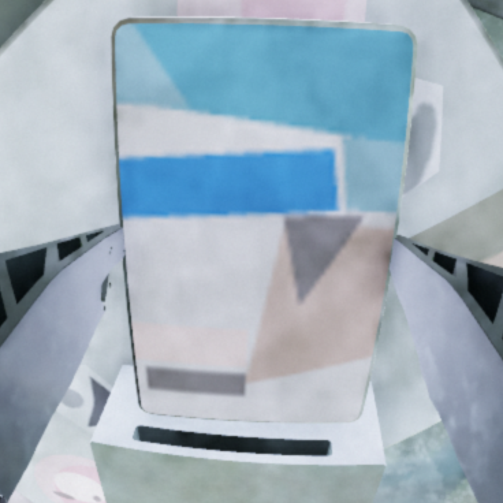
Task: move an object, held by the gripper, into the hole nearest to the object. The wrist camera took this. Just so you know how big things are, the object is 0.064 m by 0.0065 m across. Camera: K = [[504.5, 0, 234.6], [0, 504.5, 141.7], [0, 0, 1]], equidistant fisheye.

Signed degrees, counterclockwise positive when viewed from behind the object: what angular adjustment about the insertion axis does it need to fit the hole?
-2
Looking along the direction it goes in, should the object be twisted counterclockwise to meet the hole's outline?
No.
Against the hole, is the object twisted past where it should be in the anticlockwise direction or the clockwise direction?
anticlockwise
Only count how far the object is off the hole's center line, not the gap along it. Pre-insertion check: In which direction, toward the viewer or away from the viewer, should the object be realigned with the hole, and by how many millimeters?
Away from the viewer, 6.1 mm
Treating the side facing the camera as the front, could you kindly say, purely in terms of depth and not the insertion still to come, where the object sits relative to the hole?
In front of it
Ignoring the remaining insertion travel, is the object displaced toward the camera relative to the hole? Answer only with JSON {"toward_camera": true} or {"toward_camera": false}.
{"toward_camera": true}
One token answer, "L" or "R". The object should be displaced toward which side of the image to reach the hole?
L
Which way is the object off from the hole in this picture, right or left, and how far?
Right, 5.1 mm
